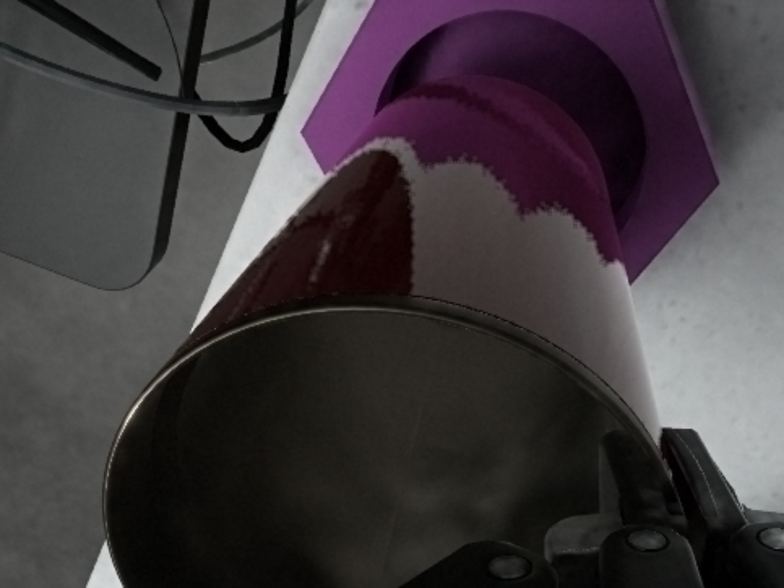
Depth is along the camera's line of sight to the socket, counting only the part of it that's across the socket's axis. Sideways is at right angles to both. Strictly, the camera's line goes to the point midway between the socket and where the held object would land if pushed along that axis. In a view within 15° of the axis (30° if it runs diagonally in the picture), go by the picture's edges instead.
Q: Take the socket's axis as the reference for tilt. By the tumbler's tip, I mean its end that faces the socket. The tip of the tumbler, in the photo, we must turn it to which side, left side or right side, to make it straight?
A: right

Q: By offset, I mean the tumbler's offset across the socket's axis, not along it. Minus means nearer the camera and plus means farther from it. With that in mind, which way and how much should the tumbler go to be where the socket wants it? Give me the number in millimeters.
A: -11.0 mm

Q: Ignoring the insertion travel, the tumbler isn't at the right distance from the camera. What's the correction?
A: Bring it closer to the camera.

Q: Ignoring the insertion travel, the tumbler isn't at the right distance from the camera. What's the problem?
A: It's too far from the camera.

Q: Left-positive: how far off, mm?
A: 2.7 mm

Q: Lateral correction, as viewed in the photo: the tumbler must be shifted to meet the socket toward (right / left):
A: Right
